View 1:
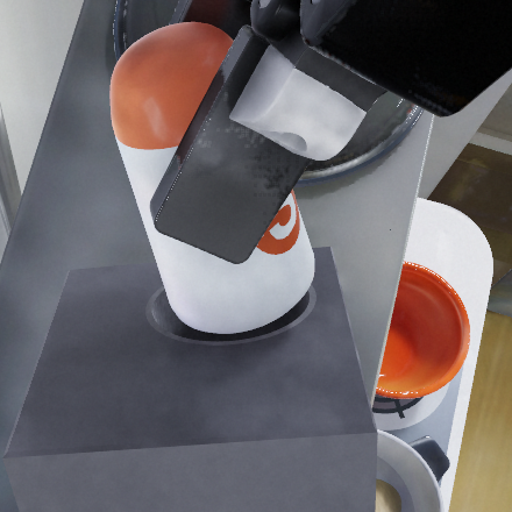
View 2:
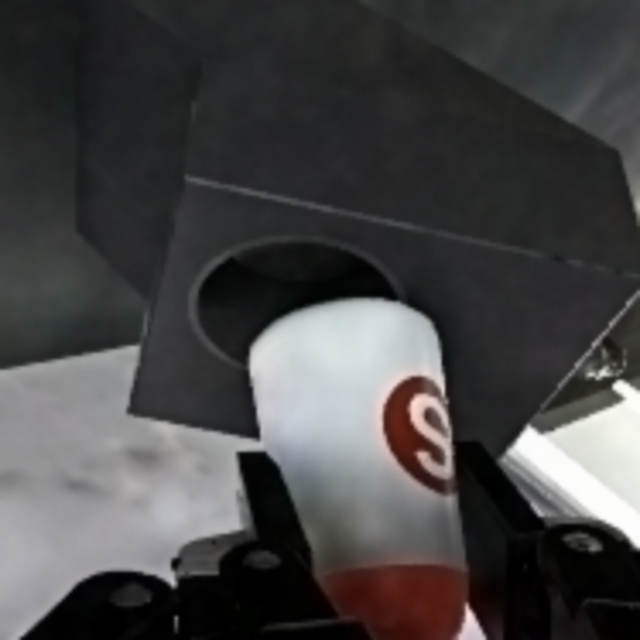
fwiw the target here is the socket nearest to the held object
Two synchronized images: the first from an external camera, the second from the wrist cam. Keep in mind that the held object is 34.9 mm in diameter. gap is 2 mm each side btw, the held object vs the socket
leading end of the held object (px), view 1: [243, 288]
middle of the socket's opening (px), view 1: [230, 301]
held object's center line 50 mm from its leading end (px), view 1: [179, 88]
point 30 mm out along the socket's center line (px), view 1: [219, 182]
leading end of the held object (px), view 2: [340, 337]
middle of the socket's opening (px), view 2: [296, 314]
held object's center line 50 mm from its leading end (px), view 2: [380, 608]
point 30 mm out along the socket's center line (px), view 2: [289, 443]
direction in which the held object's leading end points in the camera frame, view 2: [-0.06, -0.89, 0.45]
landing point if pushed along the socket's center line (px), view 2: [340, 309]
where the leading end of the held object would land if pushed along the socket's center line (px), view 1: [246, 314]
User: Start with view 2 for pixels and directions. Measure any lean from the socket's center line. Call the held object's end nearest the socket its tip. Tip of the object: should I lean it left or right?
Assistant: Right.
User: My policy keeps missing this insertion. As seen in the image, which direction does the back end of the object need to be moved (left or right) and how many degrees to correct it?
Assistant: Left, 8 degrees
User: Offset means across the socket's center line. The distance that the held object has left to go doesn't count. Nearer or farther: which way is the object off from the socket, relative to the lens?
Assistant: Nearer
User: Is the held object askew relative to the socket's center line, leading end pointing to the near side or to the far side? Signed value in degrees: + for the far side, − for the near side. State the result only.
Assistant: -13
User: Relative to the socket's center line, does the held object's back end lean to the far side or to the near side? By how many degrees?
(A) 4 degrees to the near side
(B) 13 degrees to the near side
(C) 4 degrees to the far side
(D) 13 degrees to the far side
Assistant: D
